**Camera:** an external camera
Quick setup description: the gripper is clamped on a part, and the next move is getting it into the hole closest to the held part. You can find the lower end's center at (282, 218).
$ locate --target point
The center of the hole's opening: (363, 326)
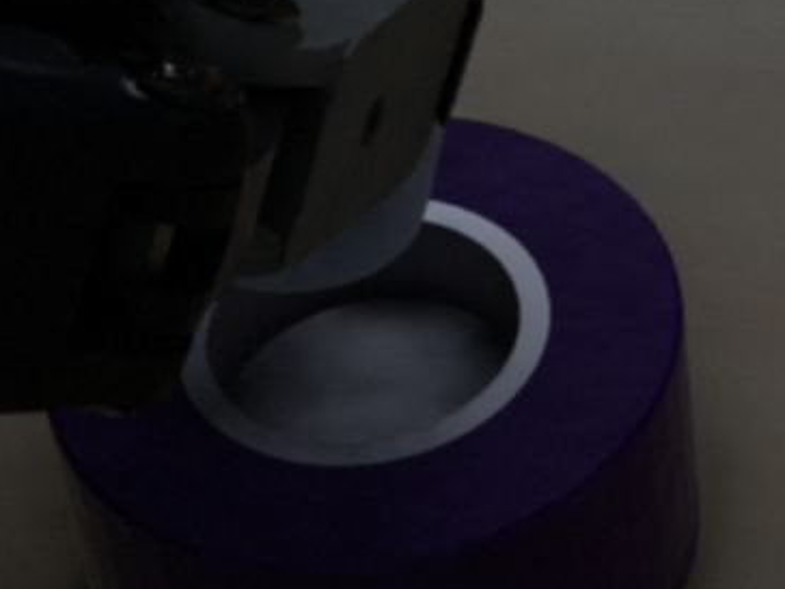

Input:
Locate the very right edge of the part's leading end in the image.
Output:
(422, 213)
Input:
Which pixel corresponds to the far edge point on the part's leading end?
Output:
(266, 142)
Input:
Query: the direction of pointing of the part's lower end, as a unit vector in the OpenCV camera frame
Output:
[-0.10, 0.86, 0.50]
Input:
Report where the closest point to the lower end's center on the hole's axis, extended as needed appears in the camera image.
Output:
(348, 236)
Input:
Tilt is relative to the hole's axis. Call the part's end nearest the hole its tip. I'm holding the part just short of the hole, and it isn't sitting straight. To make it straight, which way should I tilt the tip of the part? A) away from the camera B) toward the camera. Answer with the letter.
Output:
A
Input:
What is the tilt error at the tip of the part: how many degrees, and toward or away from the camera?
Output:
9° toward the camera
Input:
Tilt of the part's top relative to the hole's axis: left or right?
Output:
Right
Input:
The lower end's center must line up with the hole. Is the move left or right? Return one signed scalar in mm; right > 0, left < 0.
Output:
5
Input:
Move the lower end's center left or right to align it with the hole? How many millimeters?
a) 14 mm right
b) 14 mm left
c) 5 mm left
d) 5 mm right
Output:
d
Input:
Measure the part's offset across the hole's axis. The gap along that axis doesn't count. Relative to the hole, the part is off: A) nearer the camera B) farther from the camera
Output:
B
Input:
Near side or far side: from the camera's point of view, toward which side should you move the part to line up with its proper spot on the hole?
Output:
Near side
